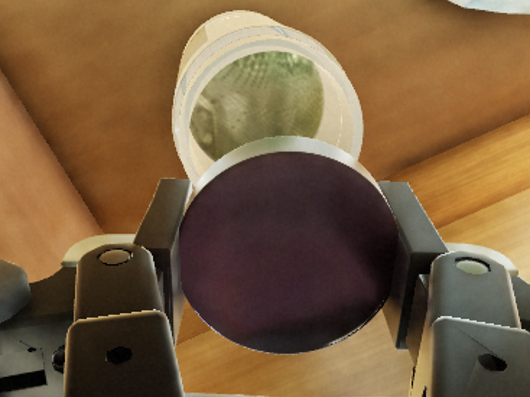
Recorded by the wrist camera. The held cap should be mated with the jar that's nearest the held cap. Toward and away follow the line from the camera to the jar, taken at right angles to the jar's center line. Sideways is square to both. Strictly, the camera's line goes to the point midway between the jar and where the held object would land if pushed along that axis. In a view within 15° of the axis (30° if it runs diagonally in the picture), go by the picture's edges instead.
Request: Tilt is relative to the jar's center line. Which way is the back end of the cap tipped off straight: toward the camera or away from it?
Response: The back end is tipped toward the camera.

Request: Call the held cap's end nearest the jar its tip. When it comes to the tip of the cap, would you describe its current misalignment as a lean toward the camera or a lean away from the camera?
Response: Away

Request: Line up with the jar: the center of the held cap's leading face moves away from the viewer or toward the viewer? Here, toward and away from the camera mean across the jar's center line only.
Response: Toward

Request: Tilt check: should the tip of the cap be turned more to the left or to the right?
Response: left

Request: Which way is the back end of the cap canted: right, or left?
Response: It's canted left.
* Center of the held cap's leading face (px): [285, 238]
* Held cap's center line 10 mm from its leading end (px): [287, 258]
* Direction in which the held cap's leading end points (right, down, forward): [0.01, -0.44, 0.90]
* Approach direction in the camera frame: [-0.11, -0.45, 0.89]
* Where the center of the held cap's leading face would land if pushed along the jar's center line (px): [281, 227]
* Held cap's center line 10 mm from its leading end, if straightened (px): [293, 259]
